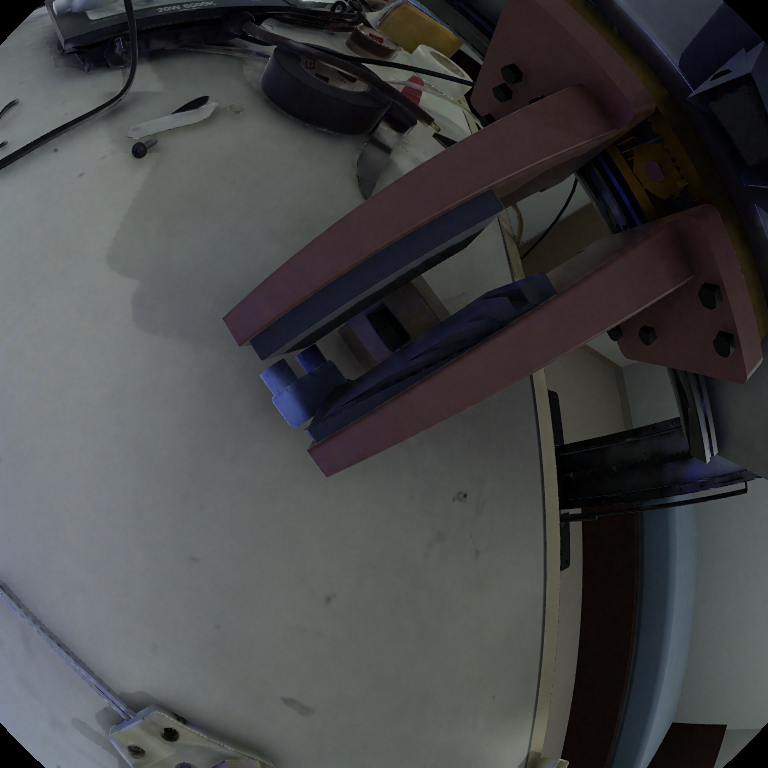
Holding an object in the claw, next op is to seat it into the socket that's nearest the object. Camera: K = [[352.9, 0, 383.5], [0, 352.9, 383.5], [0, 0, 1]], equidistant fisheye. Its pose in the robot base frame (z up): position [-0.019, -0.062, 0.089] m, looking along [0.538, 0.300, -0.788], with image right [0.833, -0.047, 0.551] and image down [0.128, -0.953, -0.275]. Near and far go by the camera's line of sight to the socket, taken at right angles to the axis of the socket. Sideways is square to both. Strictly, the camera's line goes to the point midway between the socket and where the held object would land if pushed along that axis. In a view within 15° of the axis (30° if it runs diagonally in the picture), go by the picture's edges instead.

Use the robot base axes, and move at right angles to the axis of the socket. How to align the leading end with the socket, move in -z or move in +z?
+z

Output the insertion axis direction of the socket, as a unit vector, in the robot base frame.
[0.69, 0.56, -0.45]

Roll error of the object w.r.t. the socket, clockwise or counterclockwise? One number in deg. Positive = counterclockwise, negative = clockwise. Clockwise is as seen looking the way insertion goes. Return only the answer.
-2

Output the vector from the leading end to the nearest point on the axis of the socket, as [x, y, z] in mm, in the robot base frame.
[3.0, 2.3, 7.3]

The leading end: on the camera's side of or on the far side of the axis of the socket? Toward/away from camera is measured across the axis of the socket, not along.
Far side

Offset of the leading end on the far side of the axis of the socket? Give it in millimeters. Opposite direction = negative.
8

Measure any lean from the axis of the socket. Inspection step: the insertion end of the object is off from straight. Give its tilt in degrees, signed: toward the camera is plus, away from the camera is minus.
-7°

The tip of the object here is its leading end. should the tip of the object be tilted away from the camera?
no

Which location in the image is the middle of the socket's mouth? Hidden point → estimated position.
(388, 327)

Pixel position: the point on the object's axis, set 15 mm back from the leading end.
(292, 391)

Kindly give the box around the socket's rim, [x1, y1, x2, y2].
[364, 301, 412, 353]

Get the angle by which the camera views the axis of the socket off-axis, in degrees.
20°

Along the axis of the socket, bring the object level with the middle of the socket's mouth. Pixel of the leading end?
(360, 346)

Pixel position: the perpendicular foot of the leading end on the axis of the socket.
(358, 345)

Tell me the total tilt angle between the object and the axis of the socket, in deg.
7°
